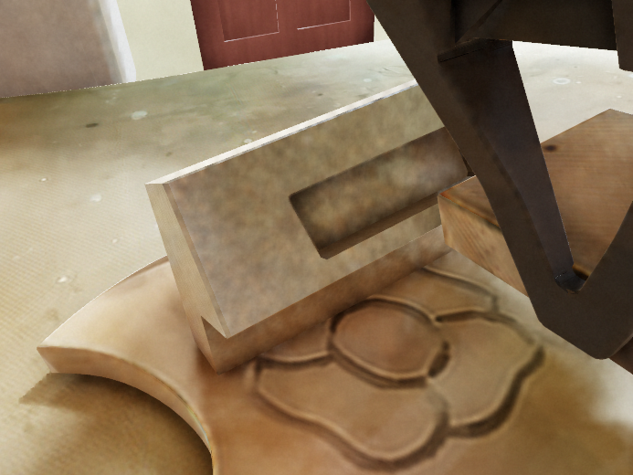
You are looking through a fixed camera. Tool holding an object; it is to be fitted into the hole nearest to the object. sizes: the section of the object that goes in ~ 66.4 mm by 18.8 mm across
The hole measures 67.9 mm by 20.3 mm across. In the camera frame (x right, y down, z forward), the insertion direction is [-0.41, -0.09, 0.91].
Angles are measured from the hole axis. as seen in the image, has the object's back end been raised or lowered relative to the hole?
it's been lowered.

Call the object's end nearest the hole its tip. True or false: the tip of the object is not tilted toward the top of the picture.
False

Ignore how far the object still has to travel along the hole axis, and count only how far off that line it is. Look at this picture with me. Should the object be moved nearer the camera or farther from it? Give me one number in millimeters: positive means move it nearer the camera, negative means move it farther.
+29 mm

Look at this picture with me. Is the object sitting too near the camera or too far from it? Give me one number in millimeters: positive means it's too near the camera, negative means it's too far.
-29 mm

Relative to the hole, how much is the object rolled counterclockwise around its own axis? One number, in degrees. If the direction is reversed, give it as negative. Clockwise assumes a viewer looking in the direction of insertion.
+1.1

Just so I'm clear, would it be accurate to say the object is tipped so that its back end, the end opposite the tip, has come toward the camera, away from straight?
No

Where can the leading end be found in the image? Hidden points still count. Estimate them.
[528, 173]

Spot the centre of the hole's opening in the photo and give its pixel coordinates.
[400, 184]

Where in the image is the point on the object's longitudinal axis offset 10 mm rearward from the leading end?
[561, 188]

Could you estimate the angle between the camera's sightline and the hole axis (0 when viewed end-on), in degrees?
37.3

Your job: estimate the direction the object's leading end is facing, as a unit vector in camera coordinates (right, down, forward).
[-0.49, -0.47, 0.74]

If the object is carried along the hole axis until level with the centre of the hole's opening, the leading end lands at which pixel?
[477, 175]

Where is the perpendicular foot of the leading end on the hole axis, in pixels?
[446, 183]
